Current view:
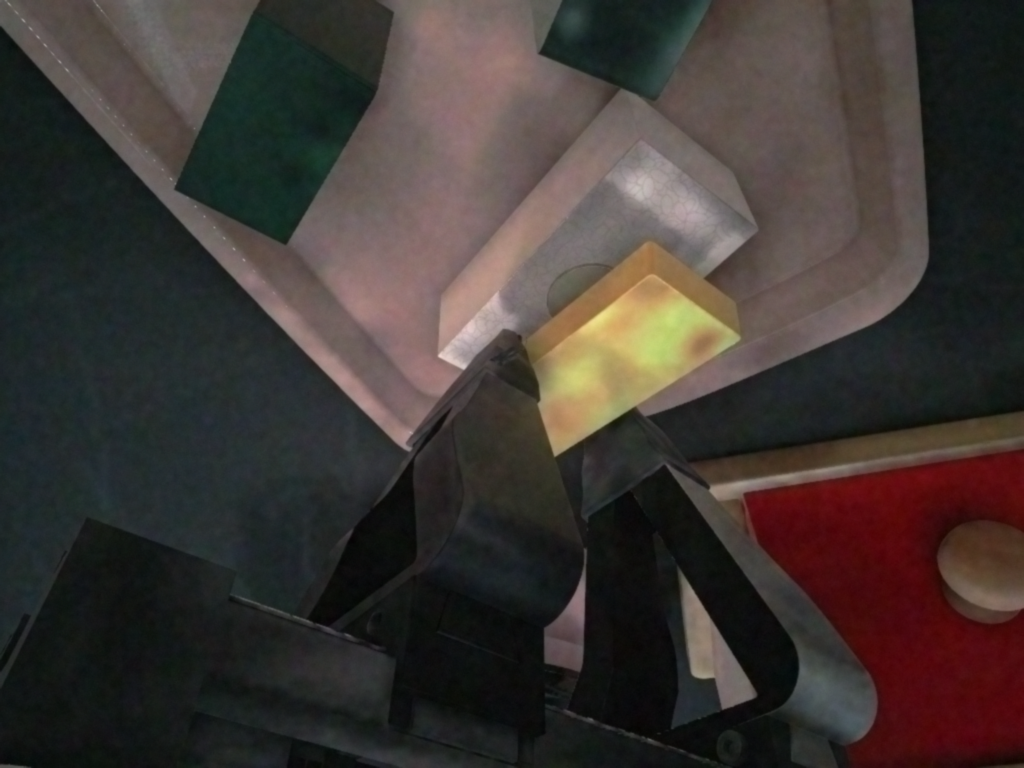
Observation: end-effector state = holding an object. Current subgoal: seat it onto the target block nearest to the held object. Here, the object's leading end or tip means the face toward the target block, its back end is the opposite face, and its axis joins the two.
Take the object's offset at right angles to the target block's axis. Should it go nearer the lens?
Yes
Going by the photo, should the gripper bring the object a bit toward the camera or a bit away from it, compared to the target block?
A bit toward the camera, 9 mm.
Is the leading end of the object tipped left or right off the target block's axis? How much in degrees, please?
7.3 deg right
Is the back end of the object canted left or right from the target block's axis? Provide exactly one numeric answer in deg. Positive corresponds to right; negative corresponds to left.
-7.3
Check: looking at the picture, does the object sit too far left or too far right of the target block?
Too far left
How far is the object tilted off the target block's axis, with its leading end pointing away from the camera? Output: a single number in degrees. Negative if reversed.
-3.6
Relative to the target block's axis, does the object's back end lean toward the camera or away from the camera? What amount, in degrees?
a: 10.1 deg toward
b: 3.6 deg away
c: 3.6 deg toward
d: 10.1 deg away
b
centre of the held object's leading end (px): (566, 367)
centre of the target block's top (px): (589, 301)
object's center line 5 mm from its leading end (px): (565, 384)
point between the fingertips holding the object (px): (558, 373)
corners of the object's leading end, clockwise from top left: (428, 418), (650, 238), (738, 303), (506, 458)
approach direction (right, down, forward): [-0.03, -0.71, 0.70]
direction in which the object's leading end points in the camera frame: [0.09, -0.76, 0.64]
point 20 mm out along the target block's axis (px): (598, 363)
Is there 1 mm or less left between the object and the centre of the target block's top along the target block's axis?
no
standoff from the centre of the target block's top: 11 mm
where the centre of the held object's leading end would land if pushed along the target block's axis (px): (562, 334)
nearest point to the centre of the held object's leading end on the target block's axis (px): (594, 334)
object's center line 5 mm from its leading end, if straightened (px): (568, 383)
